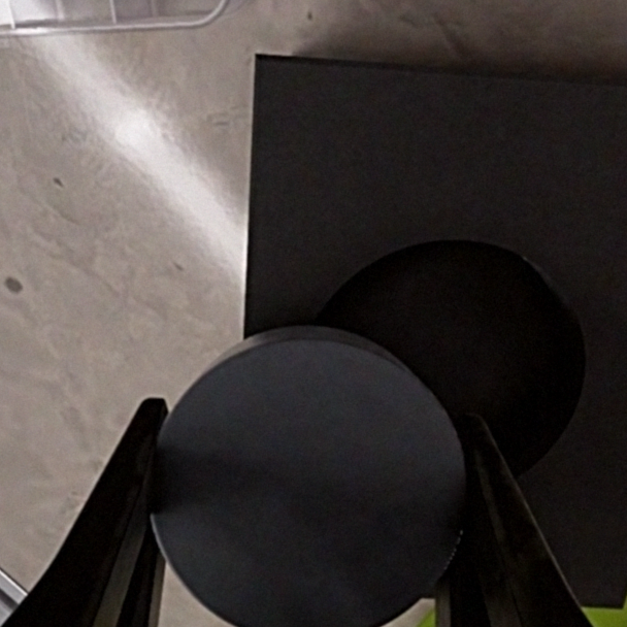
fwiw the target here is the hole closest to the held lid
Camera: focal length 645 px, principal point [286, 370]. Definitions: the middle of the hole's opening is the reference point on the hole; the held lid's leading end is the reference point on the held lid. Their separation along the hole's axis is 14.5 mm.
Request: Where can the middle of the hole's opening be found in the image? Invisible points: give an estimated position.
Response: [441, 382]

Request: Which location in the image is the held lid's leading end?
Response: [306, 462]

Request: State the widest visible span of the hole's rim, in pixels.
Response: 291

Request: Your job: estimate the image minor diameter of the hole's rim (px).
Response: 257

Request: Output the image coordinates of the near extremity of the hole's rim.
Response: [409, 246]

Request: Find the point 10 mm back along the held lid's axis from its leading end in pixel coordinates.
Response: [306, 481]

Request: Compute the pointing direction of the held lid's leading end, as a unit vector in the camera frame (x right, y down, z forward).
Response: [0.02, -0.16, 0.99]

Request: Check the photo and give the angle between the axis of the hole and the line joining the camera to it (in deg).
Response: 26

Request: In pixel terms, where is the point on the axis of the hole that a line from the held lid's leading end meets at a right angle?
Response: [459, 415]

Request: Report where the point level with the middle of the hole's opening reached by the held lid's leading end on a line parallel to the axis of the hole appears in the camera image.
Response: [304, 426]

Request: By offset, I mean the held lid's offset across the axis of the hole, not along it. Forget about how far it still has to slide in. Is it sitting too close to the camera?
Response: No

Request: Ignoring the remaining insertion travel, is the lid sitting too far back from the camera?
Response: Yes.

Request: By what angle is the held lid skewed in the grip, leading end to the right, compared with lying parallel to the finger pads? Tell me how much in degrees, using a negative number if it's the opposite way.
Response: 0

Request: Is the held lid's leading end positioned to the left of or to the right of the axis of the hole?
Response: Left

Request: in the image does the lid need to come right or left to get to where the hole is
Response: right

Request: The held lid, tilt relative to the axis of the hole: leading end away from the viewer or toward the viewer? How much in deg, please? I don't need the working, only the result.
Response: 12° away

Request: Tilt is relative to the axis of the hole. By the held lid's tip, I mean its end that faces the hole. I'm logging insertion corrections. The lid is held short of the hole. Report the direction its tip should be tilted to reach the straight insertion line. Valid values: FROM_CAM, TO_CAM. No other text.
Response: TO_CAM
